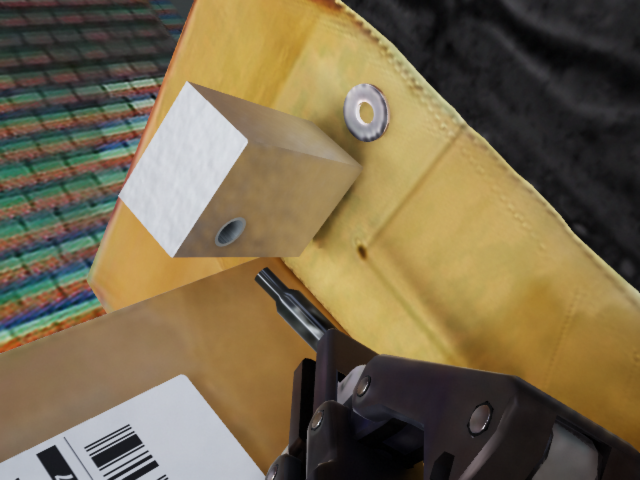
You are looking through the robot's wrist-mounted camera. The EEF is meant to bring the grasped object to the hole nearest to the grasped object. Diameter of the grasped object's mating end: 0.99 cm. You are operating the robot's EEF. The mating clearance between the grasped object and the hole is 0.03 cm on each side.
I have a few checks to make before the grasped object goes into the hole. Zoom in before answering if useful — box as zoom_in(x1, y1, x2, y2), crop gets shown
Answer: zoom_in(150, 150, 340, 340)
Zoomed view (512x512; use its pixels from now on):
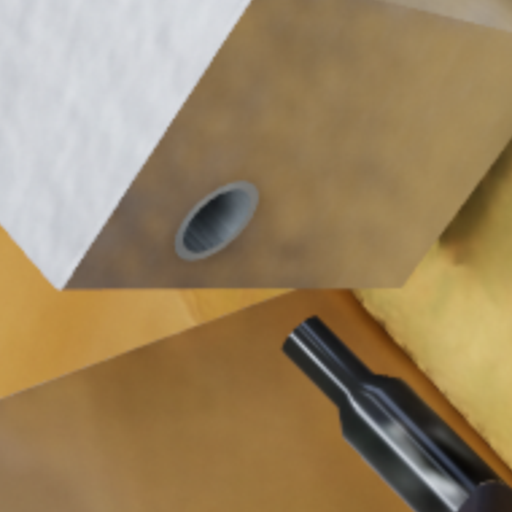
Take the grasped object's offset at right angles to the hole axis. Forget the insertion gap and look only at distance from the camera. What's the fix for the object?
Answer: Move it away from the camera.
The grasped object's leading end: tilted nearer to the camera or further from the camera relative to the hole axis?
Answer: nearer
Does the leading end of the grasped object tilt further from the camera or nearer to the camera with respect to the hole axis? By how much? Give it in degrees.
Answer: nearer, 9°
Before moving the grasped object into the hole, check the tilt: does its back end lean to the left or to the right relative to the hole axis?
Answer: right
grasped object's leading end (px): (299, 333)
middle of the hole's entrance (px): (217, 221)
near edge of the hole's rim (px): (203, 205)
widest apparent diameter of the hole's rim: 83 px
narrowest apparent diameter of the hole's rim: 41 px
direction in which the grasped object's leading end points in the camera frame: [-0.69, -0.67, 0.26]
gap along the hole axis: 23.3 mm
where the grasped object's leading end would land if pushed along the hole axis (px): (185, 210)
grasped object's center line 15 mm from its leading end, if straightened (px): (378, 419)
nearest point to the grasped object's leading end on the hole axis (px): (328, 341)
